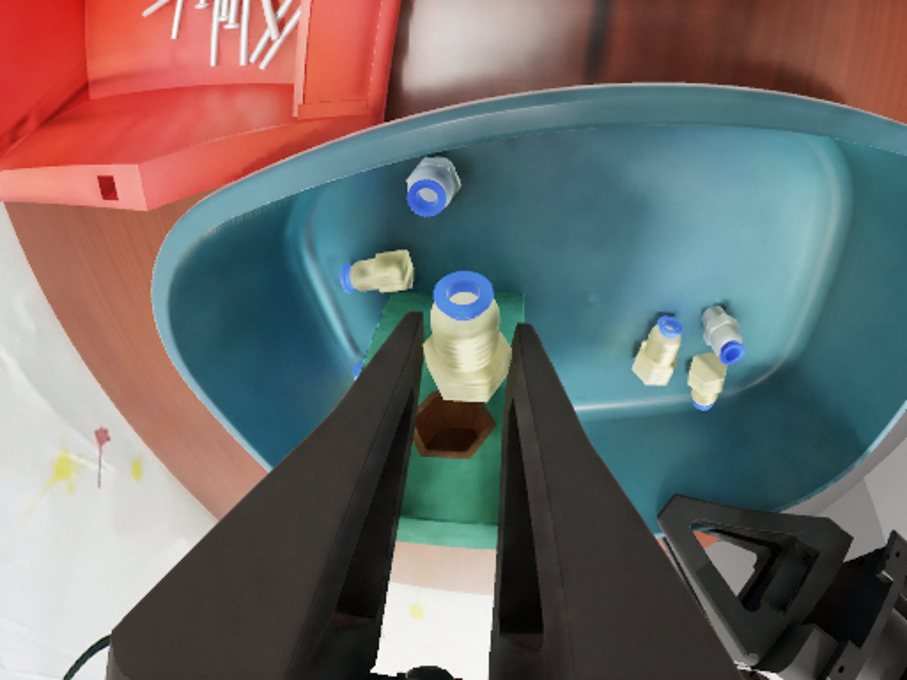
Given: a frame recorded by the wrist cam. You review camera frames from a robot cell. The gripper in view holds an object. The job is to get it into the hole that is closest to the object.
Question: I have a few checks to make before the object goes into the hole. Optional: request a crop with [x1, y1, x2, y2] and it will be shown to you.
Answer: [330, 200, 620, 490]
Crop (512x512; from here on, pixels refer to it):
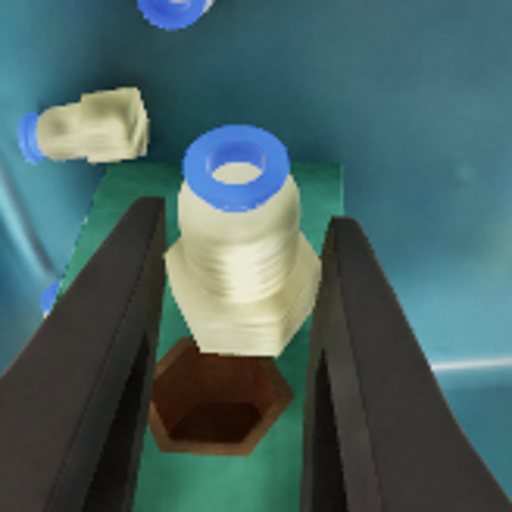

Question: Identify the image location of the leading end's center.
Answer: (244, 300)

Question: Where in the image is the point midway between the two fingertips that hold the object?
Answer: (244, 239)

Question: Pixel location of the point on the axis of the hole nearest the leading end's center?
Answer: (198, 301)

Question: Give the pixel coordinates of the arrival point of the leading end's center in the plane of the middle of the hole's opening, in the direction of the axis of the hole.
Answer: (252, 392)

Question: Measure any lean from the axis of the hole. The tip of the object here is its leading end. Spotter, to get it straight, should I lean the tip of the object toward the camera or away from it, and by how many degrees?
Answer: Toward the camera, 11°

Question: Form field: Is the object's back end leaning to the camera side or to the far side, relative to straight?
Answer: The back end leans 11° to the camera side.

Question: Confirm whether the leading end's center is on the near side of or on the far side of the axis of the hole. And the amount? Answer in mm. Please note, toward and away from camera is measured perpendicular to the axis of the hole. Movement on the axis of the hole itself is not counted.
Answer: Near side, 0.7 mm

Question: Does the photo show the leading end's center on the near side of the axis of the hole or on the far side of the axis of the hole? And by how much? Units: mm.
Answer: Near side, 0.7 mm

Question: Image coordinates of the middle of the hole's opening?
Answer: (212, 392)
